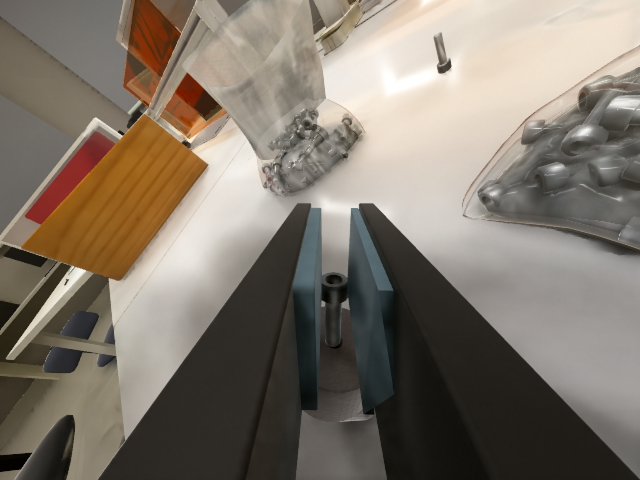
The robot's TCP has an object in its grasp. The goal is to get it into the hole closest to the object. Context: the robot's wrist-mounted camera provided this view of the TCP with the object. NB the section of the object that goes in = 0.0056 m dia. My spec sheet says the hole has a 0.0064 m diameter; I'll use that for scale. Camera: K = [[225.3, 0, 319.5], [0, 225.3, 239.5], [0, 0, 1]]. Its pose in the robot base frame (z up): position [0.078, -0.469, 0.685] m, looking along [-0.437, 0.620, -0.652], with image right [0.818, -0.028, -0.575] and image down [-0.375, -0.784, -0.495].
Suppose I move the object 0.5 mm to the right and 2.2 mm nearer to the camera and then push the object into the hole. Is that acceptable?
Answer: Not yet. That move goes the wrong way. Tilt the object's rear end 5° to the right and 6° nearer to the camera, pivoting on its leading end. Move the object 0.5 mm to the right and 2.2 mm further from the camera. Then push it straight in.
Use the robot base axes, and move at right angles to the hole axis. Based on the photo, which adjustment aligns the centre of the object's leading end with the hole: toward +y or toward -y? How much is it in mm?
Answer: +y, 1.9 mm
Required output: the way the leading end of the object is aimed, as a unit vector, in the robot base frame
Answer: [-0.51, -0.48, -0.71]
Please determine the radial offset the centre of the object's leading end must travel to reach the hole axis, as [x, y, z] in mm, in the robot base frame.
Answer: [0.3, 1.9, -1.3]
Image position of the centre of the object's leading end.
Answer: (332, 341)
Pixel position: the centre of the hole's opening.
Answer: (334, 340)
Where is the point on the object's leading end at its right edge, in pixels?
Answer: (340, 342)
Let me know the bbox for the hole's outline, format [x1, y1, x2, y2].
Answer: [325, 333, 342, 348]
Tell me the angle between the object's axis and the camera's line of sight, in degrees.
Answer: 43°
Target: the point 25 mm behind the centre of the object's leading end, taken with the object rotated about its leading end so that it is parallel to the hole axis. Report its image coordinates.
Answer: (340, 288)
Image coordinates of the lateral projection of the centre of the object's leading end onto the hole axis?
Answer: (334, 336)
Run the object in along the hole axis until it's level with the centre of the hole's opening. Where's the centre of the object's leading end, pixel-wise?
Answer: (331, 345)
